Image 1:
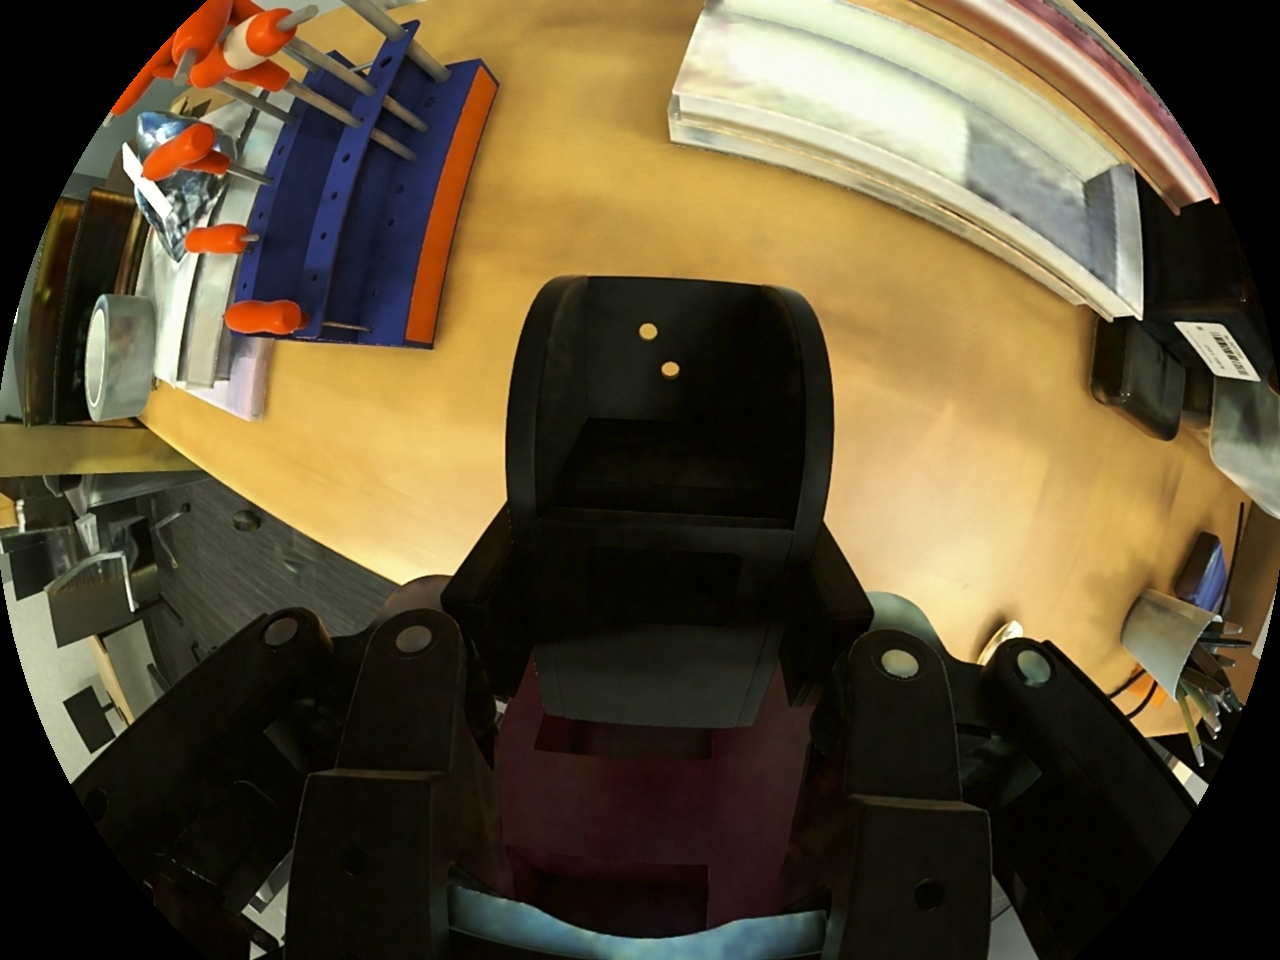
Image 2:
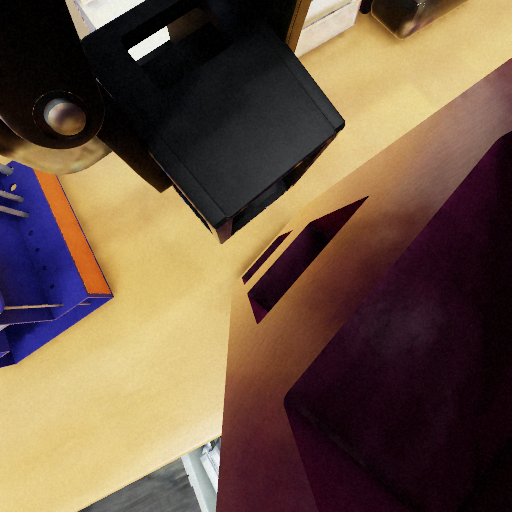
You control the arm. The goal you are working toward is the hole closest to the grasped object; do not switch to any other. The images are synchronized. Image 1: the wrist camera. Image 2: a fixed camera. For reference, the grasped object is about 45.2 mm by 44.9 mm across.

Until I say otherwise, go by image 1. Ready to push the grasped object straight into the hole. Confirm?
No. Swing the grasped object's tail end 8° left, pivoting on its leading end. Turn it 2° clockwise, as seen from its tail end. Shift the grasped object 0.0079 m left and 0.0051 m to the far side. Then guide it straight in.
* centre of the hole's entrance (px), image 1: x=630, y=687
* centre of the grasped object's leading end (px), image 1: x=653, y=649
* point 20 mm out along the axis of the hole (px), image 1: x=620, y=641
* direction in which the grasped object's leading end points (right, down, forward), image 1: [-0.03, 0.89, 0.46]
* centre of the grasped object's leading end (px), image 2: x=268, y=200
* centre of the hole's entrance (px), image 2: x=291, y=257
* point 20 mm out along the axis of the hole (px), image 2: x=251, y=221
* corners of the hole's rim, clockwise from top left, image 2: x=309, y=222, x=370, y=194, x=257, y=325, x=246, y=293
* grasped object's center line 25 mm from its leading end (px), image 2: x=222, y=143
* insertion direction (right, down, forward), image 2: [0.74, 0.67, 0.07]
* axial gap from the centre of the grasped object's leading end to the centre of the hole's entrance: 0.0205 m
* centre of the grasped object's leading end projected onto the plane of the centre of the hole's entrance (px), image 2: x=309, y=239
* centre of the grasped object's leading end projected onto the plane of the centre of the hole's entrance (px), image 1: x=660, y=696
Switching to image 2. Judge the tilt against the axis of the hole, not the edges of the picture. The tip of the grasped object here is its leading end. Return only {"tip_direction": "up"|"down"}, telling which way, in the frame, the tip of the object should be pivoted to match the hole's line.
{"tip_direction": "up"}
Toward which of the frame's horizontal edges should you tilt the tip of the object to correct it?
Toward the top edge
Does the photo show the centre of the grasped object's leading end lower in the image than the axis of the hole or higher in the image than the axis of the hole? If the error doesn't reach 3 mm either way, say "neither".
higher
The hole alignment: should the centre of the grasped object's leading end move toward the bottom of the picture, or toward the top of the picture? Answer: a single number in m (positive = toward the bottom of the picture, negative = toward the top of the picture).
0.0093
